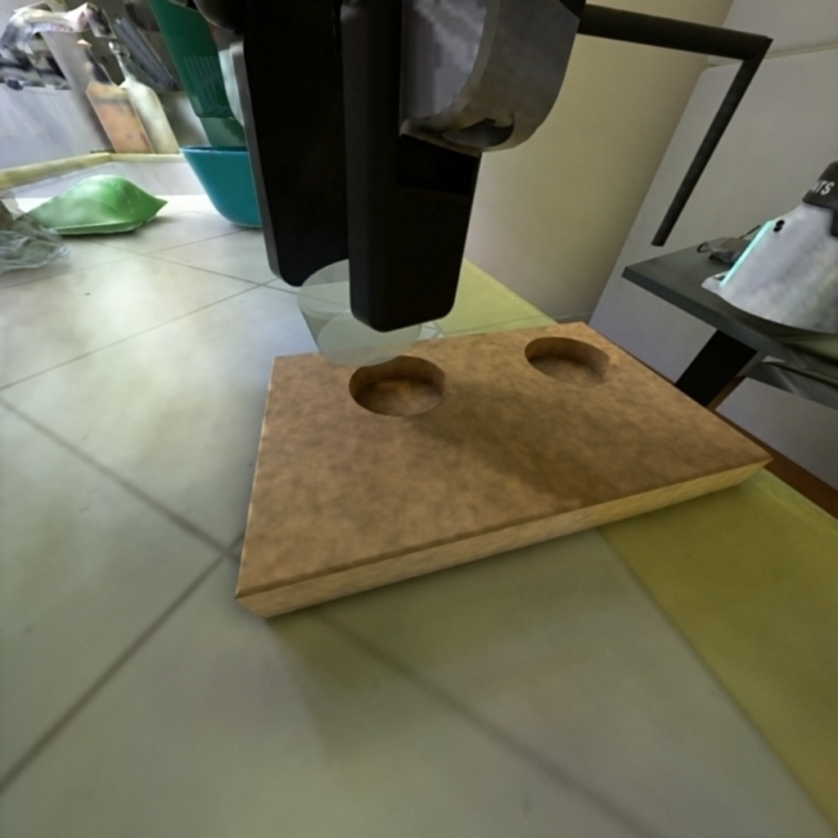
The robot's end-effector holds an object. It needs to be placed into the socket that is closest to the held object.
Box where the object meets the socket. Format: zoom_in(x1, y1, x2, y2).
zoom_in(250, 240, 480, 470)
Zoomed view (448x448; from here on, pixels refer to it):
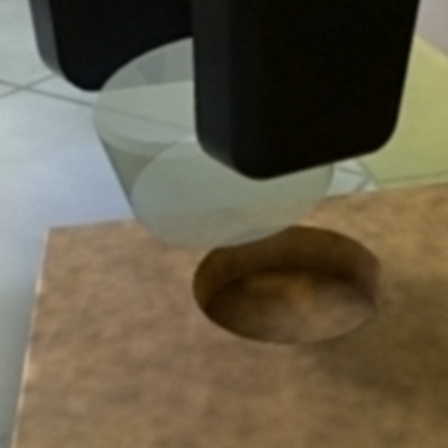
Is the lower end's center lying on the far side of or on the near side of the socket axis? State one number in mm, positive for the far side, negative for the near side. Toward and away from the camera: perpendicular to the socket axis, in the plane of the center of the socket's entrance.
4.6
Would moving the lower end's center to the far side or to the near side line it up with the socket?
near side
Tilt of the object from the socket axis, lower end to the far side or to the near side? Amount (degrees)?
far side, 6 deg
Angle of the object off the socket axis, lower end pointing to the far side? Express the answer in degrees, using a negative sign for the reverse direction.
6
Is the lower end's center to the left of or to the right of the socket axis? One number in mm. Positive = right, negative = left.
-7.1
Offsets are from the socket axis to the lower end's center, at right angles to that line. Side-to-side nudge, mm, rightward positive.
7.1 mm
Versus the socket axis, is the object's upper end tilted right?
no
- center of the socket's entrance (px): (290, 277)
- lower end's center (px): (232, 178)
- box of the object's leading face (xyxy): [130, 123, 333, 247]
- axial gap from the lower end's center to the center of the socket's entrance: 13.2 mm
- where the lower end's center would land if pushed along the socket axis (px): (240, 261)
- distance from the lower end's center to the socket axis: 8.4 mm
